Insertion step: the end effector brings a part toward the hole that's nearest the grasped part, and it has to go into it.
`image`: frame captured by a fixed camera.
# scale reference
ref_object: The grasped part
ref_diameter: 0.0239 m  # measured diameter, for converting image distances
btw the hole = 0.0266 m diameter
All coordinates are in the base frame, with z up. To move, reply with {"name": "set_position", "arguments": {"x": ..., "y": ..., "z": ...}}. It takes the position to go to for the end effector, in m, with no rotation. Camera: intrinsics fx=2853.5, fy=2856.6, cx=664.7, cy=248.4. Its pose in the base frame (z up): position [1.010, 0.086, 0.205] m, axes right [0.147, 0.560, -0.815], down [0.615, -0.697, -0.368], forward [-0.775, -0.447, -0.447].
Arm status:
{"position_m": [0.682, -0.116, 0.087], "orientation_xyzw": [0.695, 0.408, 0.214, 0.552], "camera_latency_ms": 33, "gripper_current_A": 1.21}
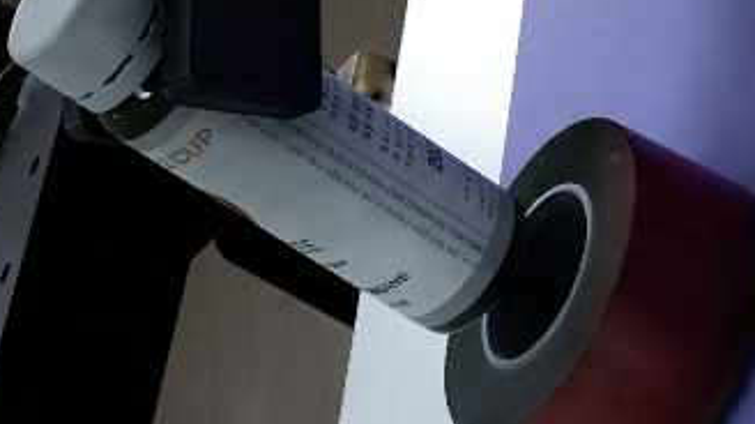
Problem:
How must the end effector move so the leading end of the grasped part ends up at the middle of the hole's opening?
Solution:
{"name": "set_position", "arguments": {"x": 0.684, "y": -0.112, "z": 0.080}}
